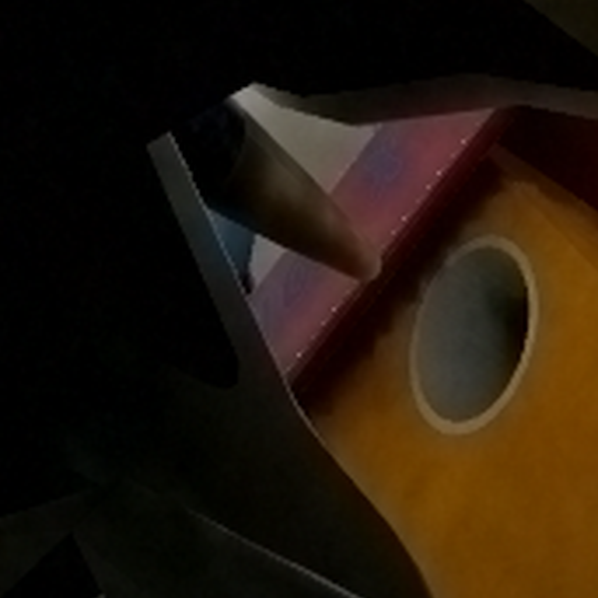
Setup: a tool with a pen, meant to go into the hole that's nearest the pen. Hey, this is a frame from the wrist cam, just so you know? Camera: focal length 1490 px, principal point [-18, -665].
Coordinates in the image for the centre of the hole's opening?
[471, 331]

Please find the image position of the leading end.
[371, 267]

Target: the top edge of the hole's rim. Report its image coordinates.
[504, 250]

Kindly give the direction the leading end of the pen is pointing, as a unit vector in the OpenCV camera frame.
[0.75, 0.64, 0.18]

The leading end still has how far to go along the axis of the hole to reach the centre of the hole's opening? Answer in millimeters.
9 mm

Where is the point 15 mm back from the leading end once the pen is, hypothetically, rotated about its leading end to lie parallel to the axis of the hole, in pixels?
[227, 170]

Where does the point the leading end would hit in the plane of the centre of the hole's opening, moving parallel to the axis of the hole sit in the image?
[460, 327]

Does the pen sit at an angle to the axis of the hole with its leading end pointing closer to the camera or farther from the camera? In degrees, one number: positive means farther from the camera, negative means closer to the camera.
+8

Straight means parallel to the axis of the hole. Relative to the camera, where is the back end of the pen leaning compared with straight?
Toward the camera

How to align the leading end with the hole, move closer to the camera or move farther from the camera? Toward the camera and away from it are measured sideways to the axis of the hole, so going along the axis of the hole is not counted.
Closer

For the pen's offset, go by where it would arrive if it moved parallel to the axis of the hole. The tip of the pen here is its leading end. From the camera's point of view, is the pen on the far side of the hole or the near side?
The far side
